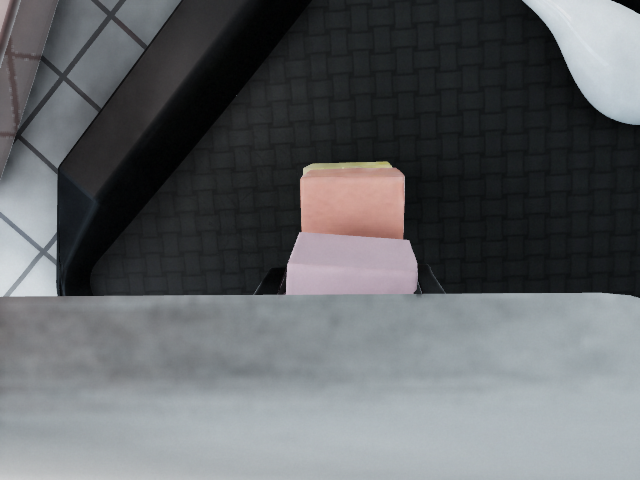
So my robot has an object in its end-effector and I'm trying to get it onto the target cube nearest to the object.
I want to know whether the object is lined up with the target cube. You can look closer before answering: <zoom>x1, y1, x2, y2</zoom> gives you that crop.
<zoom>170, 60, 530, 420</zoom>
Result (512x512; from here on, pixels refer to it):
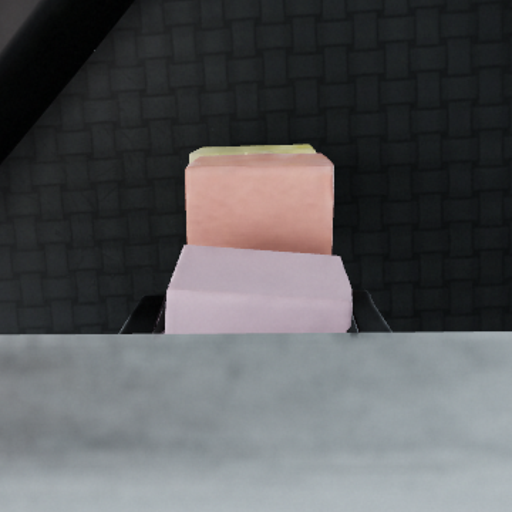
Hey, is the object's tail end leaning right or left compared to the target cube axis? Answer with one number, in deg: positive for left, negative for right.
-1
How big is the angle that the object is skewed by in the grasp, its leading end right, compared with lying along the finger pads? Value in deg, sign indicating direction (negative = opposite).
0
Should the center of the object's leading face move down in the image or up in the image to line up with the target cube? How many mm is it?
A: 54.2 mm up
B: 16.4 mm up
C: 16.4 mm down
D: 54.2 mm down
B
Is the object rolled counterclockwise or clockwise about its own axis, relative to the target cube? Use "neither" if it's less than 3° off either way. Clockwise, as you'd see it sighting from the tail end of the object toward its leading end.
Clockwise
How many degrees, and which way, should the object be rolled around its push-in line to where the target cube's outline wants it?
6° counterclockwise.
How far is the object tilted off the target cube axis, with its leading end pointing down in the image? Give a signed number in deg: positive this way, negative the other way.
-4
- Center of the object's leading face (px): [256, 323]
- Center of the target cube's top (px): [259, 238]
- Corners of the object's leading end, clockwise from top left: [183, 243], [341, 255], [326, 400], [175, 388]
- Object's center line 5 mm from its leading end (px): [255, 331]
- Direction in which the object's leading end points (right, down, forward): [0.06, -0.25, 0.97]
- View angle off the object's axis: 19°
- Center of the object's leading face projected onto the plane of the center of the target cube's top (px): [257, 307]
